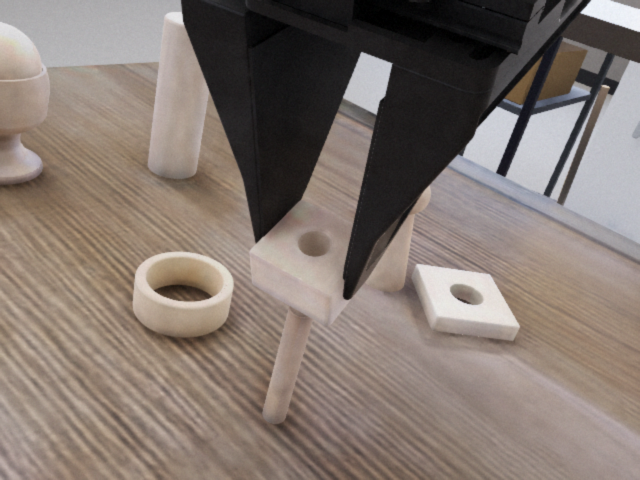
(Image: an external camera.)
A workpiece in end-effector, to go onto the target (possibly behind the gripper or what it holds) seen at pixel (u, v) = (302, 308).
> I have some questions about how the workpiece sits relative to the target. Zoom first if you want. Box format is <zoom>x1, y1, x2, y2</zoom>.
<zoom>240, 170, 420, 350</zoom>
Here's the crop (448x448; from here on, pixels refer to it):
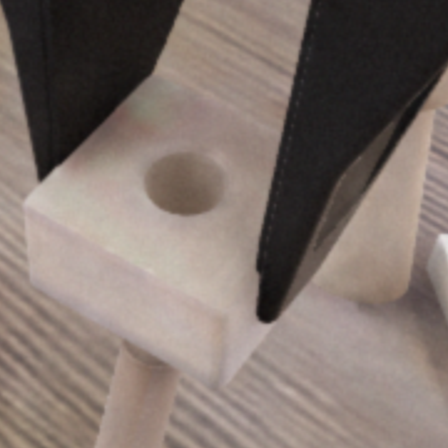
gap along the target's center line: 11.4 mm

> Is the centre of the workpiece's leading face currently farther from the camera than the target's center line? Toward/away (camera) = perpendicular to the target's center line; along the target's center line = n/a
yes
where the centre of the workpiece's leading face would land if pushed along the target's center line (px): (164, 333)
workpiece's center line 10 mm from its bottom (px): (183, 213)
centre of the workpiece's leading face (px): (182, 263)

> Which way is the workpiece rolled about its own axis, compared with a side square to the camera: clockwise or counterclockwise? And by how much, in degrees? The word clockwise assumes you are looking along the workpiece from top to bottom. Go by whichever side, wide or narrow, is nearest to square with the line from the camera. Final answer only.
33° clockwise
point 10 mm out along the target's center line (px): (171, 284)
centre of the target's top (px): (155, 345)

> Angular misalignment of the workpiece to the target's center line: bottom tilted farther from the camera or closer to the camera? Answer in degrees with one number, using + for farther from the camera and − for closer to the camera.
19

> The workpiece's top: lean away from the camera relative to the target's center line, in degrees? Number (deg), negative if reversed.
-19

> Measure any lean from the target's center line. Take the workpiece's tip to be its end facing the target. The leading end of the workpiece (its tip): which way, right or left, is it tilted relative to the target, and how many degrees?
Right, 9°
